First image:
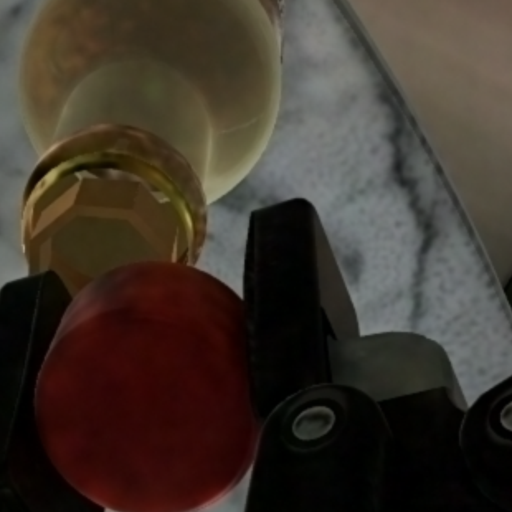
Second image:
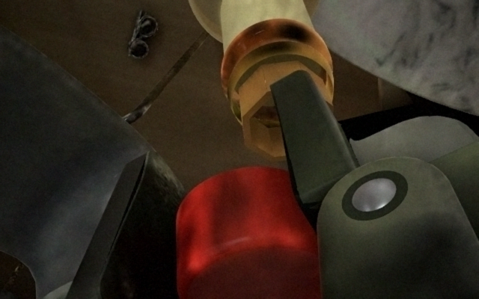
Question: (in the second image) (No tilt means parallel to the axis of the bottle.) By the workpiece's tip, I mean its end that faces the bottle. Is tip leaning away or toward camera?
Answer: toward
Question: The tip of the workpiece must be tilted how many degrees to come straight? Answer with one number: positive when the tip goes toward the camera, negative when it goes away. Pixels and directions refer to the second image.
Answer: -2°
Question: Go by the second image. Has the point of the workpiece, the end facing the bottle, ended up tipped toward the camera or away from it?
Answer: Toward the camera
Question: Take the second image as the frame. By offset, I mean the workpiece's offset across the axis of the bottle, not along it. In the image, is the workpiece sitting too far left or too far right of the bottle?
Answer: Left
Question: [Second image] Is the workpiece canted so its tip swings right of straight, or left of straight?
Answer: Left
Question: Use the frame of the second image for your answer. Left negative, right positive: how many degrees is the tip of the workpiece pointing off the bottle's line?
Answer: -2°
